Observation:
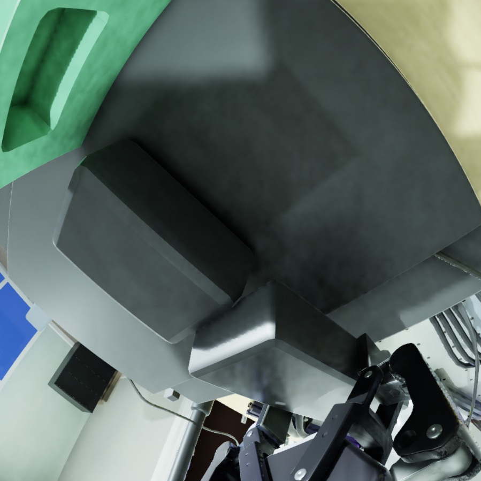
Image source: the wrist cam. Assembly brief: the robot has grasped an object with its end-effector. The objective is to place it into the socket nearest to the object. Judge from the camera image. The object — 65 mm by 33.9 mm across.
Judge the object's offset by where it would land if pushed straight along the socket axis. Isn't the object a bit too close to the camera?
No

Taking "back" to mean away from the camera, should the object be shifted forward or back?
forward

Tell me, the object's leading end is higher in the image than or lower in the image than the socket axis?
lower

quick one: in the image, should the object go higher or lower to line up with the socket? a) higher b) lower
a

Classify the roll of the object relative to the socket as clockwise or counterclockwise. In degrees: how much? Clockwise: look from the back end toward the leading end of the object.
1° clockwise

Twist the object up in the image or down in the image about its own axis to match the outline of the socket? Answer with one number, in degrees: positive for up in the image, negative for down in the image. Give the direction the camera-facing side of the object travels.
-1

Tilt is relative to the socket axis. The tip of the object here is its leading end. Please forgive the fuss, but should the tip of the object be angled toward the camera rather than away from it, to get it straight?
No

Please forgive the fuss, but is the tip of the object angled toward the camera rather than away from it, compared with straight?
Yes
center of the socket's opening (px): (48, 81)
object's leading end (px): (225, 329)
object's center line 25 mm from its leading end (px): (262, 348)
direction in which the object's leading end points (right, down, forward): [-0.68, -0.52, -0.52]
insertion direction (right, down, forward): [-0.68, -0.64, -0.35]
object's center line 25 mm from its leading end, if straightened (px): (262, 356)
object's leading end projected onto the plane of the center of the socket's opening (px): (26, 146)
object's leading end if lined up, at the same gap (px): (278, 297)
